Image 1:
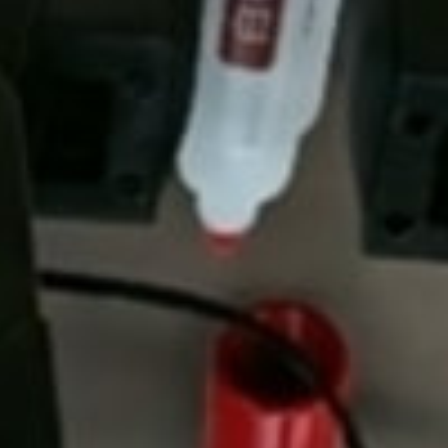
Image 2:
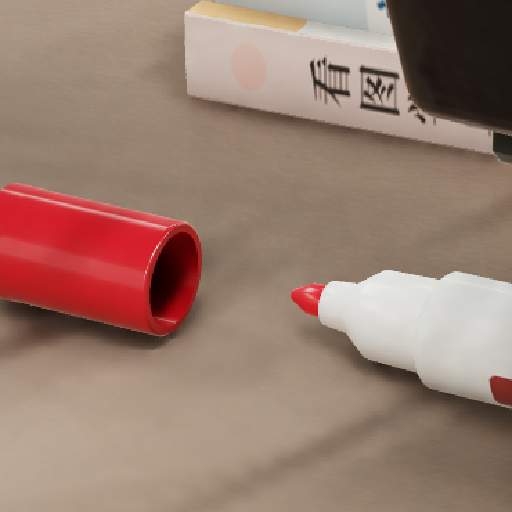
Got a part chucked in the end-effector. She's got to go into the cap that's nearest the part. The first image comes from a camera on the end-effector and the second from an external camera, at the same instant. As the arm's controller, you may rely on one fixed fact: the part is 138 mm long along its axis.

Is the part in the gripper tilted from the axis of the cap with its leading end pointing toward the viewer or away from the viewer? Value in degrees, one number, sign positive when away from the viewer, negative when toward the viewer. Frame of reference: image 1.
2

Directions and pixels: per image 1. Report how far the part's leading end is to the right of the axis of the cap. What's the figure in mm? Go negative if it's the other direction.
-8.0

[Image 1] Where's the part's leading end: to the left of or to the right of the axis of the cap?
Left

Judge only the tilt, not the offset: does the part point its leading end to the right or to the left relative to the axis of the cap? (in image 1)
Left

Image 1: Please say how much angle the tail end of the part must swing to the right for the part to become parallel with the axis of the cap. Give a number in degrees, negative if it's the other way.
-4

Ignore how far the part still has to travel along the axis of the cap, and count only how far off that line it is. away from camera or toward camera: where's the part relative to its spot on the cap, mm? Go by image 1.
away from camera, 2.3 mm

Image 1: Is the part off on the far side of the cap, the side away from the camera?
Yes
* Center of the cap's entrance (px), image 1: [280, 355]
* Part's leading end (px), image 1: [221, 246]
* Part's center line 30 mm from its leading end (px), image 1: [251, 55]
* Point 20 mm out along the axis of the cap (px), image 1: [291, 234]
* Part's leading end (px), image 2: [293, 294]
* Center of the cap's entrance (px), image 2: [174, 279]
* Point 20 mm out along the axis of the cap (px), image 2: [298, 309]
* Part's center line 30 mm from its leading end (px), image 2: [480, 338]
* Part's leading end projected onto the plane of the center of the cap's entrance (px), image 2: [202, 273]
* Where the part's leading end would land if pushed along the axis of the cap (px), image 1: [215, 335]

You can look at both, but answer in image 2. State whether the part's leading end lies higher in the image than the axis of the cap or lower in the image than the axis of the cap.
Higher

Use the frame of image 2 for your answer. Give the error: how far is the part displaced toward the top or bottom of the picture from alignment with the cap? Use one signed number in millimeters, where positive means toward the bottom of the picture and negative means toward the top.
-1.8 mm
